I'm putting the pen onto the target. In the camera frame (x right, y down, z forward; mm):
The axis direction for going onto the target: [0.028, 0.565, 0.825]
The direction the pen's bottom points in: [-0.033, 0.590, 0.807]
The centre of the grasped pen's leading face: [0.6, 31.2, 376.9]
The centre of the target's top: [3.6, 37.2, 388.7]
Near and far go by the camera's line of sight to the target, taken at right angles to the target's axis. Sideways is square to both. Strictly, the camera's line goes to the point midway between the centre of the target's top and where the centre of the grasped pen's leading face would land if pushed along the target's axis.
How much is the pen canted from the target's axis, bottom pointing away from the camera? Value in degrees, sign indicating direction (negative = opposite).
-2
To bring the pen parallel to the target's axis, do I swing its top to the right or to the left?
Left
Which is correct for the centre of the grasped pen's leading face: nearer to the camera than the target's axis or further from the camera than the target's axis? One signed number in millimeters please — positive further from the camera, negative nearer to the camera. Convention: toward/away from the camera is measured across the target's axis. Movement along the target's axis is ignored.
-1.6
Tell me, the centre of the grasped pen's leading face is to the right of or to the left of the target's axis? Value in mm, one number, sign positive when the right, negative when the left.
-2.8
